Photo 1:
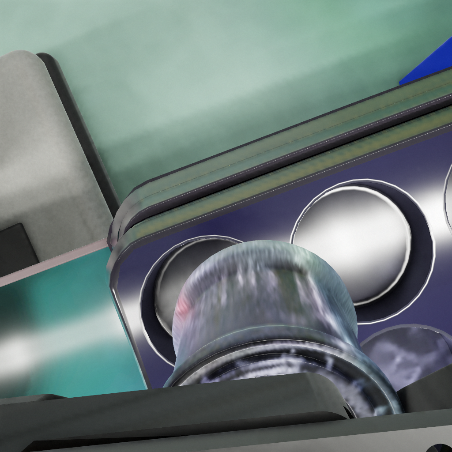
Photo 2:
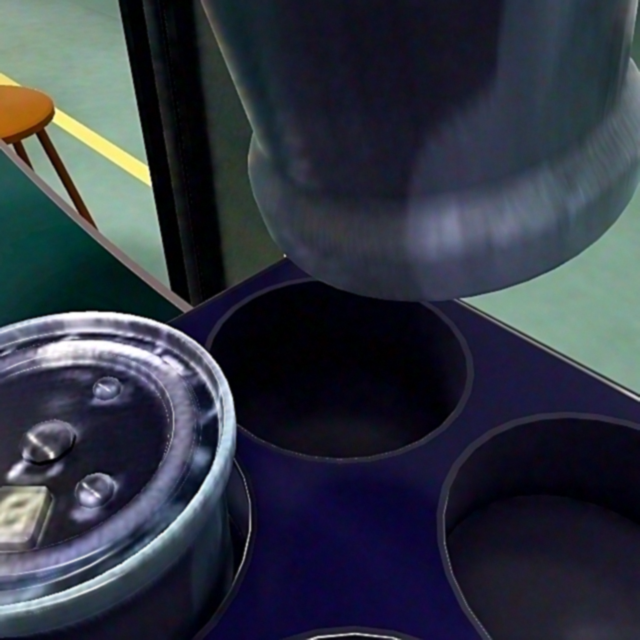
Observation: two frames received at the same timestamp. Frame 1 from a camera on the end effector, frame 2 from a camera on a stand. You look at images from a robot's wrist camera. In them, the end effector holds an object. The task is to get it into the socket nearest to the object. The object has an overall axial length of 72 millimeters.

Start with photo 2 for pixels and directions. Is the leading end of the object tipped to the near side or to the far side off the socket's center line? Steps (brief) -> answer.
If it were straight, the object would be seen about 63° from end-on
It's seen about 53° from end-on
Its back end leans 63 - 53 = 10° to the near side, so its leading end points to the far side
Answer: Far side
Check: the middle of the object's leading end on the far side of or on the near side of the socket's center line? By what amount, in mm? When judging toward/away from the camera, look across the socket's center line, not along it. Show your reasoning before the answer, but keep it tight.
Leading end at (439, 166), socket at (336, 355)
Gap along the axis ≈ 69.9 mm
Pushed straight in, it lands at (407, 410)
Its miss has a component of 48.5 px to the near side
Scale that way ≈ 2.62 px/mm
Offset = 48.5 / 2.62 = 18.5 mm
Answer: 18.5 mm to the near side
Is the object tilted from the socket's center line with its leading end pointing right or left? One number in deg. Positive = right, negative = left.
13
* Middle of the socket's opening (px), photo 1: (209, 305)
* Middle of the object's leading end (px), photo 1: (263, 321)
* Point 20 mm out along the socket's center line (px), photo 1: (206, 313)
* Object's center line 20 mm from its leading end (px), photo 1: (266, 348)
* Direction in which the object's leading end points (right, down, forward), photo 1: [0.01, -0.33, 0.94]
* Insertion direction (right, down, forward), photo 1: [0.04, -0.05, 1.00]
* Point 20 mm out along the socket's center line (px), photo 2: (338, 301)
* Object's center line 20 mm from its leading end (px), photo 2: (427, 71)
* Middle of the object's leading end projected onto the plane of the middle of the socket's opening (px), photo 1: (259, 291)
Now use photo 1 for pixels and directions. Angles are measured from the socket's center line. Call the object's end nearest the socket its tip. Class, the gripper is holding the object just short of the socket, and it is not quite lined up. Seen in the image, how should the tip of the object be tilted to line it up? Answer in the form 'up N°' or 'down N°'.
down 16°
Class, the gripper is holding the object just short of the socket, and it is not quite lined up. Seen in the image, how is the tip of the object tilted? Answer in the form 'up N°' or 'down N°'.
up 16°
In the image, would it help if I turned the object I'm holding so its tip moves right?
Yes
